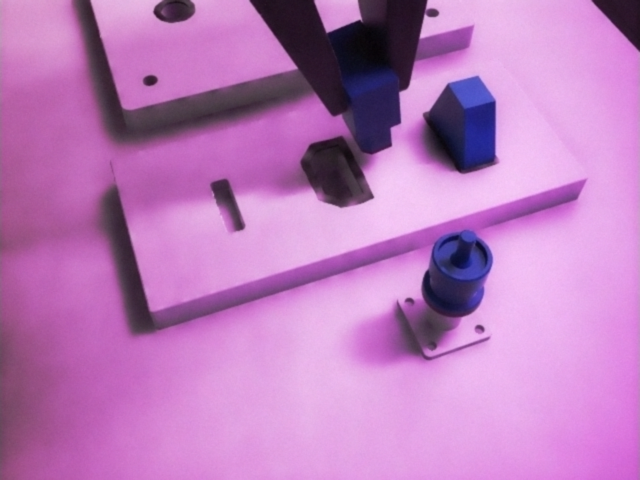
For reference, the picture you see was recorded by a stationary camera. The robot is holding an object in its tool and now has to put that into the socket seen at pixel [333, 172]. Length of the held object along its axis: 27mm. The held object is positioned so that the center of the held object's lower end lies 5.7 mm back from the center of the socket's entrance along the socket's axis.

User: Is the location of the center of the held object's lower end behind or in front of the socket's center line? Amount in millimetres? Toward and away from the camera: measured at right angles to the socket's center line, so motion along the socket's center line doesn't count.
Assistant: 11 mm behind
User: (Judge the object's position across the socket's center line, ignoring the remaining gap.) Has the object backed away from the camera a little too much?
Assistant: Yes
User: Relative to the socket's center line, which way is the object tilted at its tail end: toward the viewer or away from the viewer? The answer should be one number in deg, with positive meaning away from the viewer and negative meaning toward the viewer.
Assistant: -6
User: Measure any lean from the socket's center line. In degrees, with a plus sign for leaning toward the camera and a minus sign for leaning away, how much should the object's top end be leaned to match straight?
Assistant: -6°
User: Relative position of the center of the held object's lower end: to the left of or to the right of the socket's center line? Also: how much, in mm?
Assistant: 8 mm right
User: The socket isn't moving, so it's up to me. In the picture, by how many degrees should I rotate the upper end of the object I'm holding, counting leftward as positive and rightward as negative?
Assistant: -8°
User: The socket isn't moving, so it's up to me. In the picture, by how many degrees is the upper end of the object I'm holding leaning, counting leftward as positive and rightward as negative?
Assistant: 8°
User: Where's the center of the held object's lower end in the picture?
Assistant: (365, 129)
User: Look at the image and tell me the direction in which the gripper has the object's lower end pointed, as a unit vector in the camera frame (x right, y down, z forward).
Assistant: [0.14, 0.48, 0.87]
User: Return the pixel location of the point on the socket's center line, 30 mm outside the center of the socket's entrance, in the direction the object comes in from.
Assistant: (336, 86)
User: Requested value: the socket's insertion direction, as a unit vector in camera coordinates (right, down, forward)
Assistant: [0.00, 0.57, 0.82]
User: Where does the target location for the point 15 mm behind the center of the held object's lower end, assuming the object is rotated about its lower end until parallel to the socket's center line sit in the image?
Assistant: (368, 86)
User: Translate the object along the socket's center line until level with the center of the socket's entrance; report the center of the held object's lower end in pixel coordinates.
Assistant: (364, 144)
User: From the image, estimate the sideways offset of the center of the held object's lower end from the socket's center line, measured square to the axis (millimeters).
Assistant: 13
